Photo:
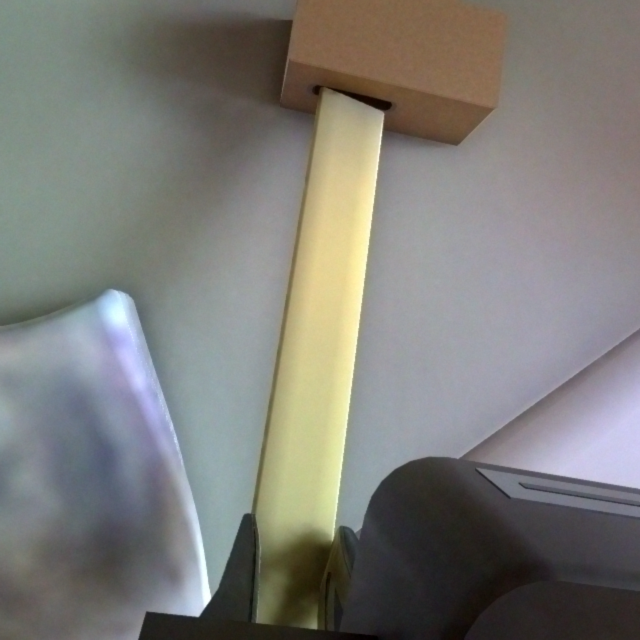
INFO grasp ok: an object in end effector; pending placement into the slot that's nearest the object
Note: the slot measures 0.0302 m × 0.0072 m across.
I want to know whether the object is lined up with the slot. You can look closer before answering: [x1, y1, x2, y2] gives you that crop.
[200, 10, 500, 310]
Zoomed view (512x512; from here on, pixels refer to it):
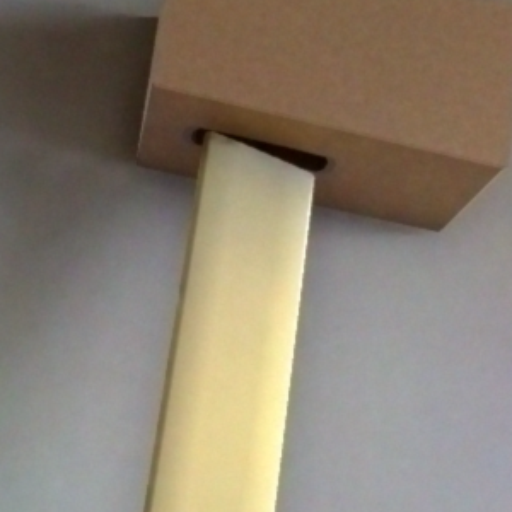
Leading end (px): (260, 156)
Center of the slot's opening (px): (259, 150)
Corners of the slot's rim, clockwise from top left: (194, 126), (331, 157), (321, 173), (189, 143)
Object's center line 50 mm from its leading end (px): (230, 367)
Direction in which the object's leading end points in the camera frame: [0.13, -0.95, 0.28]
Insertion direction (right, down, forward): [0.14, -0.98, 0.12]
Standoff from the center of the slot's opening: 2.3 mm
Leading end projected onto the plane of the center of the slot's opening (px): (261, 146)
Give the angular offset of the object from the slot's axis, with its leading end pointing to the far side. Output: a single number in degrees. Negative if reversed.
9
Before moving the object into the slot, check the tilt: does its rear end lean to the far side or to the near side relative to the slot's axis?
Near side
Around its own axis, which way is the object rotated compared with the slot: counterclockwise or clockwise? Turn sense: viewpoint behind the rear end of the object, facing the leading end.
Clockwise
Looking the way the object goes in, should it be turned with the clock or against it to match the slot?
Against it
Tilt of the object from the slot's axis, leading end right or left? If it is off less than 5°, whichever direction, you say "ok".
ok
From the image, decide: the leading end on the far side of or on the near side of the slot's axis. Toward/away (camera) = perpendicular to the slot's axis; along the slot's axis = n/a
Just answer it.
Near side
